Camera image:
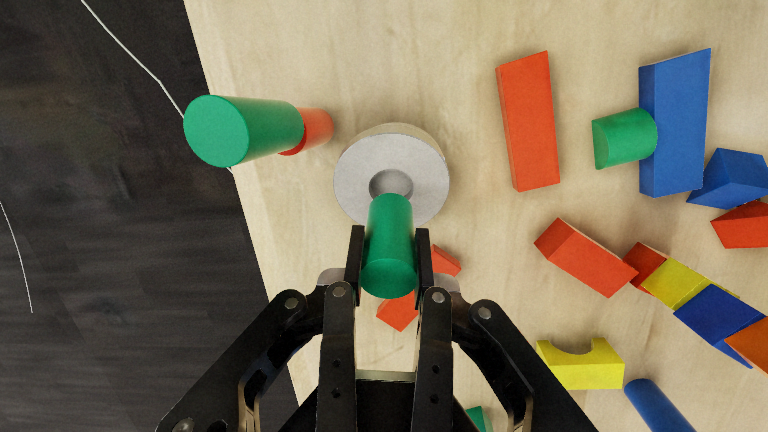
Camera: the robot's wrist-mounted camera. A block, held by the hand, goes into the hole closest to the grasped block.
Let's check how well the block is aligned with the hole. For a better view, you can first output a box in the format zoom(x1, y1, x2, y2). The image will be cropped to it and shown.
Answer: zoom(300, 140, 500, 340)
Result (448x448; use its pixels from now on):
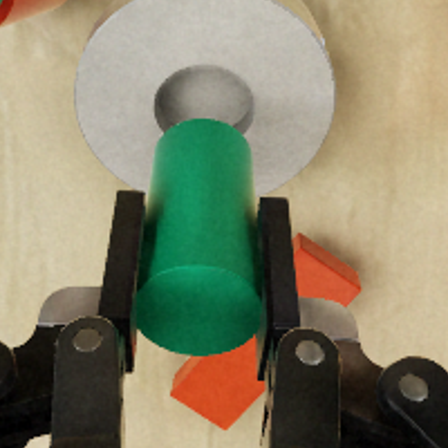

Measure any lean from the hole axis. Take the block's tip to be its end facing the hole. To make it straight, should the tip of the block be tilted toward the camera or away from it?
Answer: The tip should be tilted 2° toward the camera.

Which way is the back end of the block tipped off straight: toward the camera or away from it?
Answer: The back end is tipped toward the camera.

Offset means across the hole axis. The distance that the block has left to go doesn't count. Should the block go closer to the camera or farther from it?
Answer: Closer
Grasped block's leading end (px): (202, 159)
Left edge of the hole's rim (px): (153, 108)
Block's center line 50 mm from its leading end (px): (198, 283)
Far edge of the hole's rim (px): (203, 150)
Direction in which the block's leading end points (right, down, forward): [0.04, -0.58, 0.81]
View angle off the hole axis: 33 degrees
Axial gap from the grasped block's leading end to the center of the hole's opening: 21 mm
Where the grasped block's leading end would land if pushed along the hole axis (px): (203, 120)
